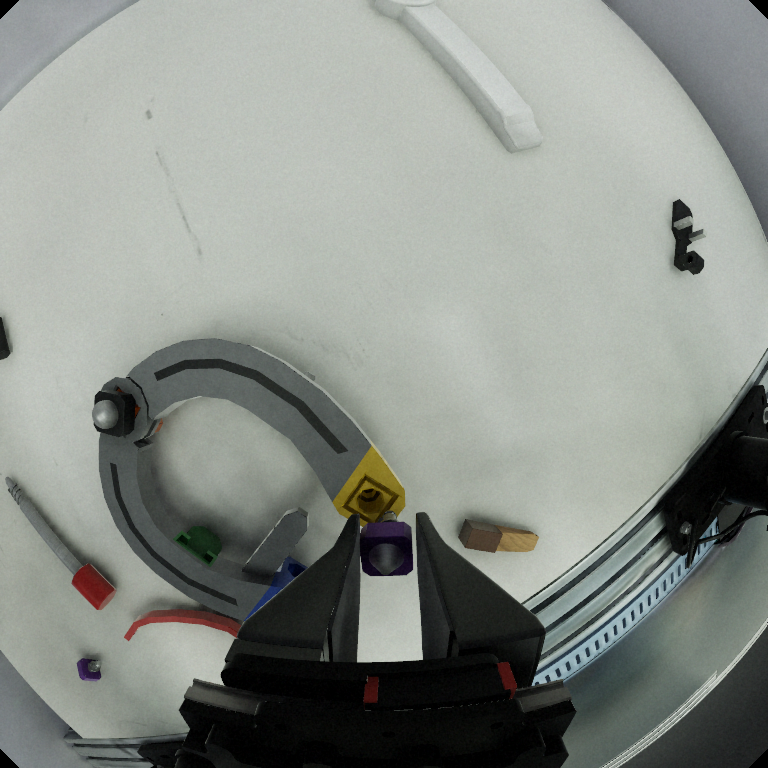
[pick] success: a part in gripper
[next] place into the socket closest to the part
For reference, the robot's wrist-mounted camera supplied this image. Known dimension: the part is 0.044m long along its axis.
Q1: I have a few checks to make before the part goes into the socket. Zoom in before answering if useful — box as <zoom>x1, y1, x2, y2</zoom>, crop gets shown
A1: <zoom>340, 470, 440, 570</zoom>
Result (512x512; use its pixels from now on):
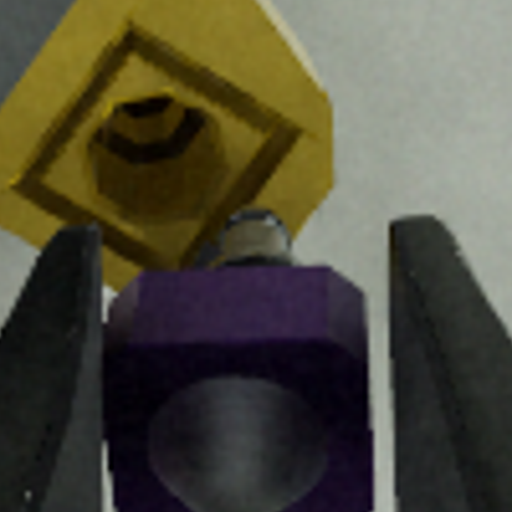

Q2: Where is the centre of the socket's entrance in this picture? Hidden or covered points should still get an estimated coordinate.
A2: (153, 159)

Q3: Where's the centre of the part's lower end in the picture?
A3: (253, 226)

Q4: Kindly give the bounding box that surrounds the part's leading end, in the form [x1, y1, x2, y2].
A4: [220, 199, 287, 254]

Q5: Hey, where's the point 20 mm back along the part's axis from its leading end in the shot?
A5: (245, 347)

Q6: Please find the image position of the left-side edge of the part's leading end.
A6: (221, 231)

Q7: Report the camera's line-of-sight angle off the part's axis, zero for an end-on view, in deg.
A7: 32

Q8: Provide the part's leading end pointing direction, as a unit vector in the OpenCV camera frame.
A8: [0.05, -0.19, 0.98]

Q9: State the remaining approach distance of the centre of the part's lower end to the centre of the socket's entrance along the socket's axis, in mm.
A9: 2.2 mm

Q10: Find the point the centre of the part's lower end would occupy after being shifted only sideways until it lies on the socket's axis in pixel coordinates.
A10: (155, 167)

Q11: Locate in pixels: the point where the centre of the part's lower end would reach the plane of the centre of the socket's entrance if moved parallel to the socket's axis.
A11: (251, 218)

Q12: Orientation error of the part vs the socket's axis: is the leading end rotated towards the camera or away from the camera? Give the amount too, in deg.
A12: 7° towards

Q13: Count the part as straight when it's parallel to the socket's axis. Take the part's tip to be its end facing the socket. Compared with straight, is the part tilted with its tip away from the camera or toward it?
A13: It's tilted with its tip toward the camera.

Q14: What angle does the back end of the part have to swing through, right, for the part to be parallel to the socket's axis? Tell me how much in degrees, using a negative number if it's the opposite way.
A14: +10

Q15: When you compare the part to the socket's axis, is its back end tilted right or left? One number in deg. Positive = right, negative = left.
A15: -10

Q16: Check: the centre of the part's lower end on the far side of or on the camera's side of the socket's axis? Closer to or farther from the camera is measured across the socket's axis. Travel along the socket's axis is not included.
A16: far side

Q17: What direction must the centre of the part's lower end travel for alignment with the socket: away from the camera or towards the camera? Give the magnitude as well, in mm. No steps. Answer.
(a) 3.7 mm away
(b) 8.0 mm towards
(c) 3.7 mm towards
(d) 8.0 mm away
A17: b

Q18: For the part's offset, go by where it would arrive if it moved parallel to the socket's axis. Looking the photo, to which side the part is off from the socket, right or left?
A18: Right

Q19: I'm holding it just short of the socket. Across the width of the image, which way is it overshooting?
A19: To the right.
